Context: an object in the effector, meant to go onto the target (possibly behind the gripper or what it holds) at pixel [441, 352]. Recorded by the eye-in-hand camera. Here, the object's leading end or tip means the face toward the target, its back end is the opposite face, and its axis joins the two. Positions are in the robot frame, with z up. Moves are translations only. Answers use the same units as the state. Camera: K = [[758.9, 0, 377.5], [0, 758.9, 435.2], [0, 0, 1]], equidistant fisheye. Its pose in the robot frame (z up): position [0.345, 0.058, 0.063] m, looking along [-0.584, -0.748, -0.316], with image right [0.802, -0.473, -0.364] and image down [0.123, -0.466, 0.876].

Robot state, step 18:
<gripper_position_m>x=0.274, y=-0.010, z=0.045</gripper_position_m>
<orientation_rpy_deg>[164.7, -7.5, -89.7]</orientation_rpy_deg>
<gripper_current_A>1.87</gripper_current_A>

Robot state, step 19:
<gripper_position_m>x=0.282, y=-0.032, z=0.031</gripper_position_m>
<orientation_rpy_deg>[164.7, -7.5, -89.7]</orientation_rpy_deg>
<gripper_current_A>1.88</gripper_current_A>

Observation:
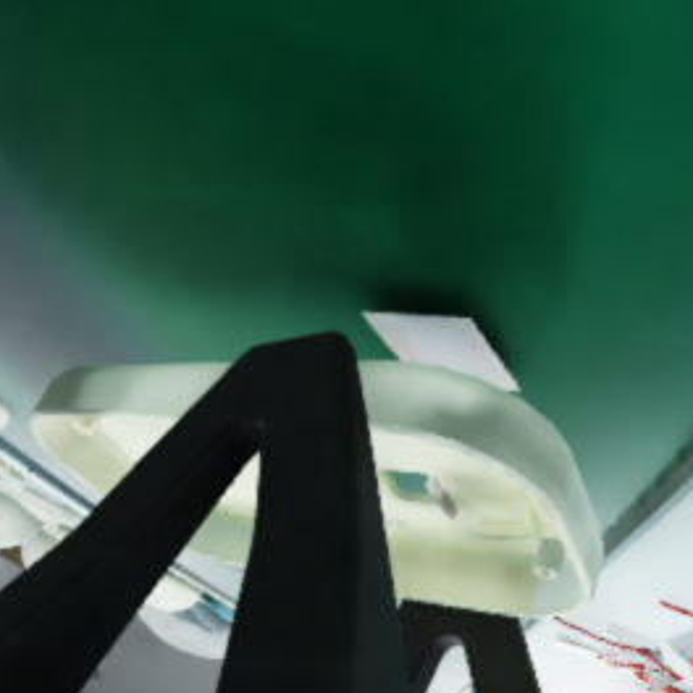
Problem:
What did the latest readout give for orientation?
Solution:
[164.7, -7.5, -89.7]

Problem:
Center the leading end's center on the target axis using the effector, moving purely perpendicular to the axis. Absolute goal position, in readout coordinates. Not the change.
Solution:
x=0.293, y=-0.043, z=0.031
